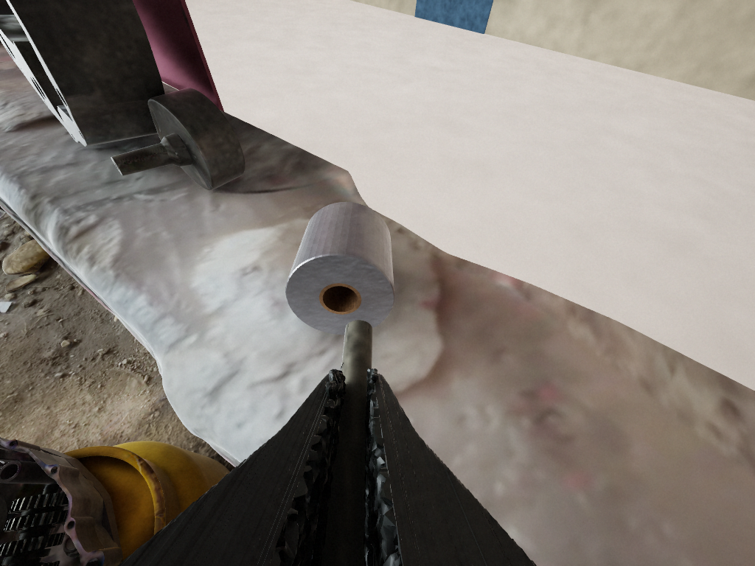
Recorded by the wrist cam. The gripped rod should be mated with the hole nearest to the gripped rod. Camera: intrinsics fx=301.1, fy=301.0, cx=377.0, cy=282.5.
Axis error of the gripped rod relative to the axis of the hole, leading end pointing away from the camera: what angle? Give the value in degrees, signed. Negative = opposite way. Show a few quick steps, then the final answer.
Leading end at [359, 327]
50 mm back along its center line: [349, 469]
If it were straight, that would be at [350, 465]
The difference has a component of 5.0 px away from the camera
At about 1.4 px/mm, that's 5.0 / 1.4 = 3.6 mm
Its tail end leans asin(3.6 / 50) = 4° that way, so its leading end points toward the camera
Answer: -4

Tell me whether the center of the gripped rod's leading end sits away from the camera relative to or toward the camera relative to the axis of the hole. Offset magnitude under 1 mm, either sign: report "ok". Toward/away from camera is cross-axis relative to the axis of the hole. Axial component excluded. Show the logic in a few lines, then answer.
Leading end at [359, 327], hole at [340, 299]
Gap along the axis ≈ 15.3 mm
Pushed straight in, it lands at [360, 301]
Its miss has a component of 0.3 px away from the camera
Scale that way ≈ 1.67 px/mm
Offset = 0.3 / 1.67 = 0.2 mm
Answer: ok
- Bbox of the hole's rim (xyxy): [322, 286, 357, 311]
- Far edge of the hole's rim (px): [339, 311]
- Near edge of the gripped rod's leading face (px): [360, 319]
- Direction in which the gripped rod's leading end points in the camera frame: [0.01, -0.69, 0.73]
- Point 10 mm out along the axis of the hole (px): [338, 315]
